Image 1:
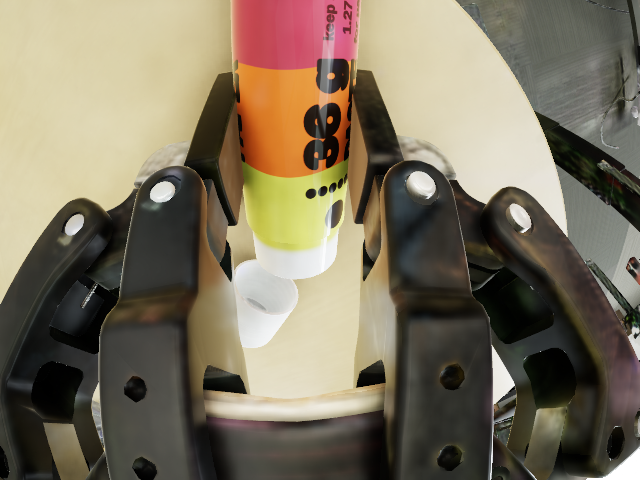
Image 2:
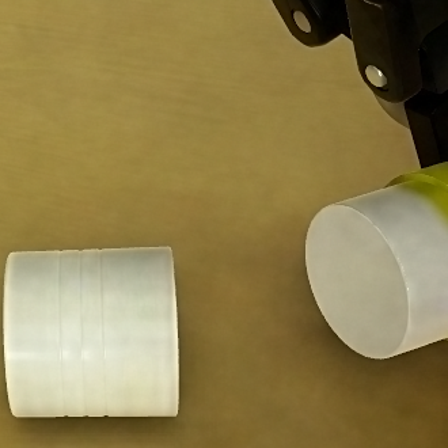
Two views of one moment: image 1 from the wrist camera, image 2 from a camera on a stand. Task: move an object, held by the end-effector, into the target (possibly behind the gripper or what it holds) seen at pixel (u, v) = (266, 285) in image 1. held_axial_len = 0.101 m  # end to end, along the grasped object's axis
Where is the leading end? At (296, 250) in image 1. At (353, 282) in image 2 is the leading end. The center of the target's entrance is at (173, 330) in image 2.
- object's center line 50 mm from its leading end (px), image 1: (294, 95)
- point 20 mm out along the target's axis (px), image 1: (285, 252)
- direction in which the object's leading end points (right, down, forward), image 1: [-0.03, 0.78, 0.63]
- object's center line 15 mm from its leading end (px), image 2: (429, 257)
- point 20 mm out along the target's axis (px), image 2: (293, 328)
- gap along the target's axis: 29.0 mm
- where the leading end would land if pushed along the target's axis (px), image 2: (173, 287)
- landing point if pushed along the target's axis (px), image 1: (264, 301)
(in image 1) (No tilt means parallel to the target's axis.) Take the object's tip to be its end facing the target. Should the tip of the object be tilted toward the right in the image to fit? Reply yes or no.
no
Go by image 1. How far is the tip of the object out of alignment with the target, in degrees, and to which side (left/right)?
24 degrees, right
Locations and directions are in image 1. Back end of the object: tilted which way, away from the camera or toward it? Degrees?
Toward the camera, 10°
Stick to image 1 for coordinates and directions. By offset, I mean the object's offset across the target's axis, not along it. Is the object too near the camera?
Yes
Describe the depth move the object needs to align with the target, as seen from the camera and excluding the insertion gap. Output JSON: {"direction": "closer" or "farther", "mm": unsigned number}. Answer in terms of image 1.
{"direction": "farther", "mm": 8.5}
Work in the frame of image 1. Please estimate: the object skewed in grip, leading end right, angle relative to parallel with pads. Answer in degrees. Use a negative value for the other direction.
-1
